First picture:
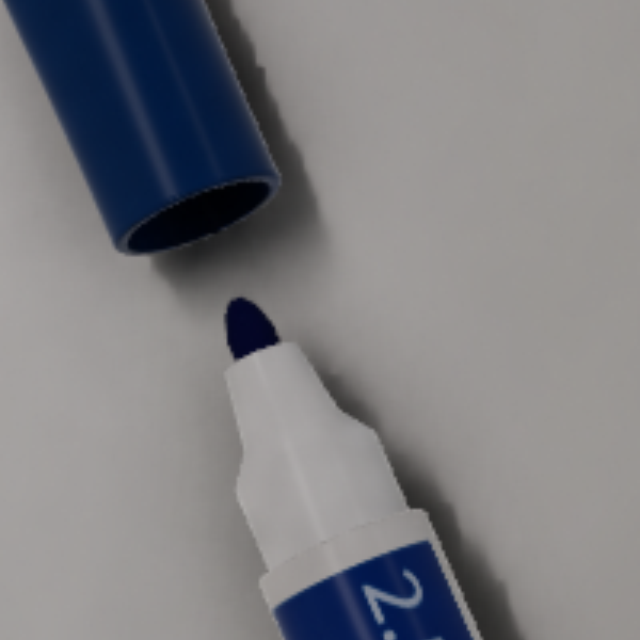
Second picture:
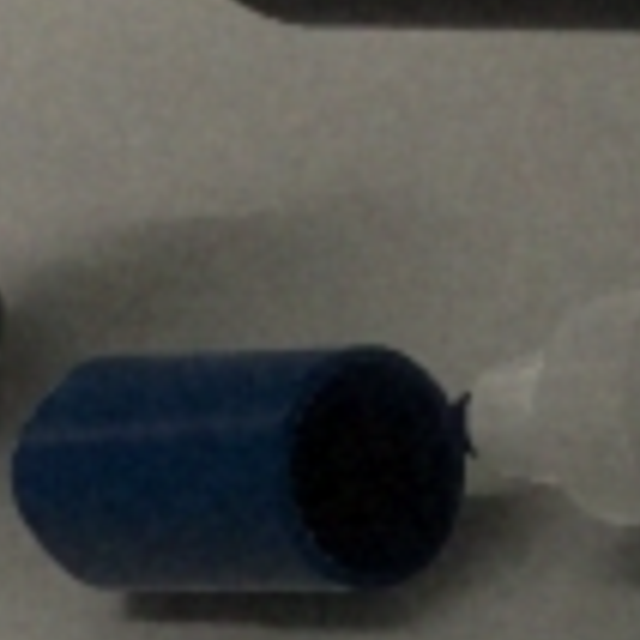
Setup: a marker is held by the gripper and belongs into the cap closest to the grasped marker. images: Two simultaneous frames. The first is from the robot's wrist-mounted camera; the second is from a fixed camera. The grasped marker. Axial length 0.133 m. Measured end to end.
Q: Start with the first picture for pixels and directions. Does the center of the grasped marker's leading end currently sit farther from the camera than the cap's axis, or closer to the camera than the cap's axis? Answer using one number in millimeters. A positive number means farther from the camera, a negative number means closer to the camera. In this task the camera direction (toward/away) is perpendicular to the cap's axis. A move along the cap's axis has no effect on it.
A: -2.8
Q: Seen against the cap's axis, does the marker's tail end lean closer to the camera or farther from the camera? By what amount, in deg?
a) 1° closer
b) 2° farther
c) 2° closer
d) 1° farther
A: c
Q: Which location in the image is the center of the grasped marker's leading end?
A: (234, 298)
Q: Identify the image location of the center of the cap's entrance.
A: (199, 217)
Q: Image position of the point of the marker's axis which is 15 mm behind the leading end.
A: (301, 452)
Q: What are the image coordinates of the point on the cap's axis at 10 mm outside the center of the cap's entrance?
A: (243, 317)
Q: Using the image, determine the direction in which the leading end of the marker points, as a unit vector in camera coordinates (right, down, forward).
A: [-0.40, -0.90, 0.15]
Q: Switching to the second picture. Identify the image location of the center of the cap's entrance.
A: (375, 468)
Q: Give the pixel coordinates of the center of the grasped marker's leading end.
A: (447, 426)
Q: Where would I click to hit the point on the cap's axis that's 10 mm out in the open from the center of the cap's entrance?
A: (475, 466)
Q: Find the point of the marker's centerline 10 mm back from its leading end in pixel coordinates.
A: (553, 416)
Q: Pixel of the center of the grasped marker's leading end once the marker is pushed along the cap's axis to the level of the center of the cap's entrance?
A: (360, 429)
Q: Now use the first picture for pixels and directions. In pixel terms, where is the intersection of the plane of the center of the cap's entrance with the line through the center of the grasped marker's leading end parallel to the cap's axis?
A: (196, 209)
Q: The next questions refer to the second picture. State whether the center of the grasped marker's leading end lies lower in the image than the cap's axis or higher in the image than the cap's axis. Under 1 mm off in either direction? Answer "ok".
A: Higher
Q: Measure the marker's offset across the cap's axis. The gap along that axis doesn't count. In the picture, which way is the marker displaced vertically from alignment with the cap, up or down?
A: Up
